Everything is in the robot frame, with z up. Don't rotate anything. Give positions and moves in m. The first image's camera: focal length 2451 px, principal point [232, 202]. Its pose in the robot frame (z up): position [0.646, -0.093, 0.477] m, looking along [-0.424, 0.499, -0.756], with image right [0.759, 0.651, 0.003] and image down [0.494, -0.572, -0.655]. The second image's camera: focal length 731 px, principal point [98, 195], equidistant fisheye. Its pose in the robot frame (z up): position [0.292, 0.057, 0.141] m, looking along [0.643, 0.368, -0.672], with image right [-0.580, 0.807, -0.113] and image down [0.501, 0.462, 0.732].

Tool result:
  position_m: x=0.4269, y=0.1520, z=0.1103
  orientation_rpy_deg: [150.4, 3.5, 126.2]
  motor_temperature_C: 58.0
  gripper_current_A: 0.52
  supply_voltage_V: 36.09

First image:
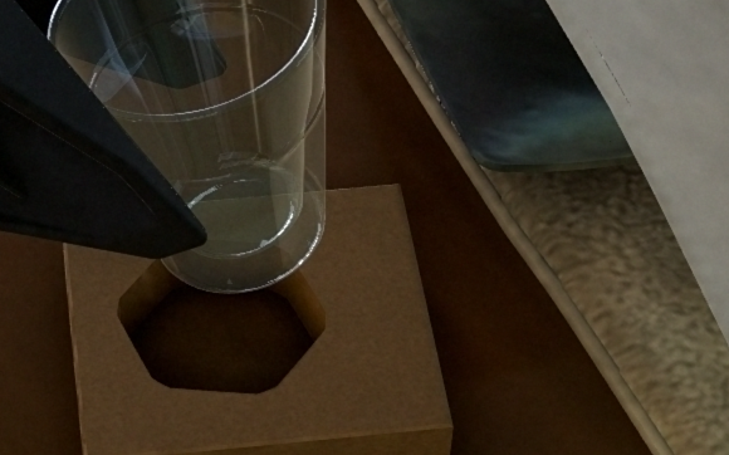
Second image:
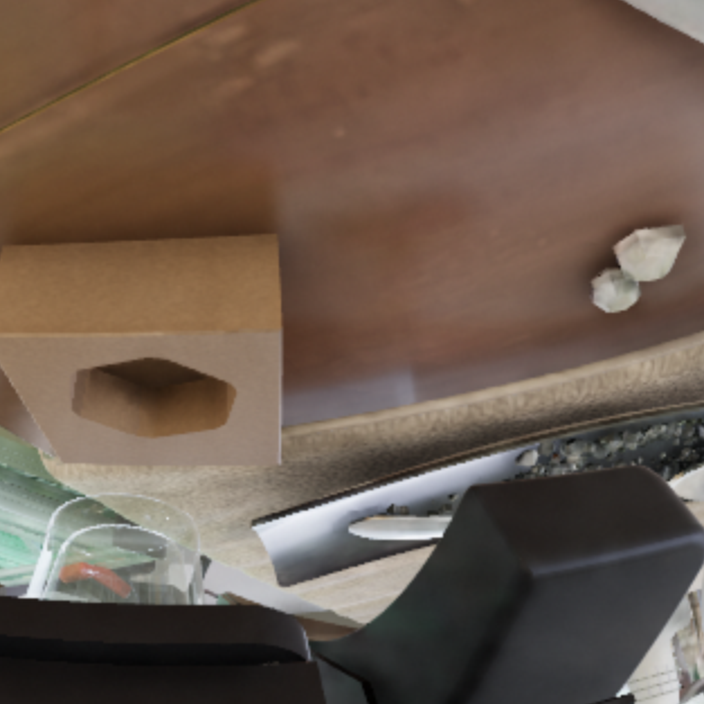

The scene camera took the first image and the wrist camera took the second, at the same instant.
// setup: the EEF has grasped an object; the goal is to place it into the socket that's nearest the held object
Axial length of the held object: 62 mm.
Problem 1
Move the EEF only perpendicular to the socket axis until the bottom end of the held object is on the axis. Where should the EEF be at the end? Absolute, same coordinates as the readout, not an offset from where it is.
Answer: x=0.4212, y=0.1522, z=0.1103
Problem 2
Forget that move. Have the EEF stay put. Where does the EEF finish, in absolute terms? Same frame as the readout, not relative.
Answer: x=0.4269, y=0.1520, z=0.1103
